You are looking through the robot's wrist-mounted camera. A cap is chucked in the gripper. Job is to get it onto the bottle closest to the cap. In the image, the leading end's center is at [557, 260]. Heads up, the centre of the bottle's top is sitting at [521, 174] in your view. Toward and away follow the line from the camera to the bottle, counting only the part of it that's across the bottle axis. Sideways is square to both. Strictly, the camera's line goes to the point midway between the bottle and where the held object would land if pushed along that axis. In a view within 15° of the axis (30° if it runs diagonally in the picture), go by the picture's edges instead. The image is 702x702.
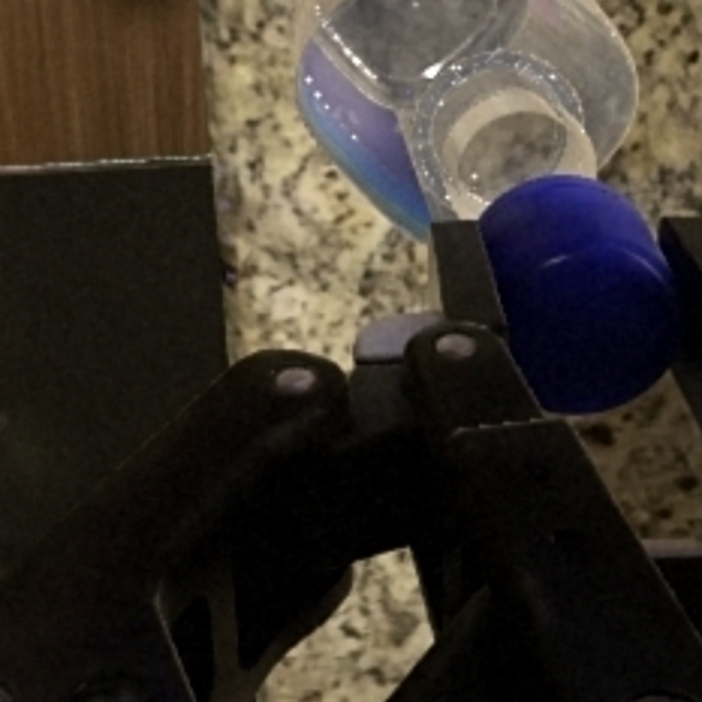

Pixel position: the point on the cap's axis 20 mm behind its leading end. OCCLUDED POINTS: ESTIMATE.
[582, 329]
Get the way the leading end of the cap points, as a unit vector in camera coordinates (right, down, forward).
[-0.03, -0.34, 0.94]
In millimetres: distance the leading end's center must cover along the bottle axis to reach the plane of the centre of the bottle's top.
9 mm
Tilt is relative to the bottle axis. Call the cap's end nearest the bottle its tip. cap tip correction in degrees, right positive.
-6
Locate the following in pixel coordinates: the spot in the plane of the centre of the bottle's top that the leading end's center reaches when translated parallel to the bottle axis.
[544, 238]
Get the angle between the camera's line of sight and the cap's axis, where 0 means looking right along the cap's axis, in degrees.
31°
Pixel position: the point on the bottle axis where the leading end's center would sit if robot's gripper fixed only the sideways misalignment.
[534, 194]
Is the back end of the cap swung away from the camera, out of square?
Yes
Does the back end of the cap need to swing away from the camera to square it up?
No
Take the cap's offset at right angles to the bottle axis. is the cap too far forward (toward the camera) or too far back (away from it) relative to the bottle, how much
too far back, 12 mm
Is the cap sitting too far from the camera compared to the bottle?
Yes
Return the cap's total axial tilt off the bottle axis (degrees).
6°
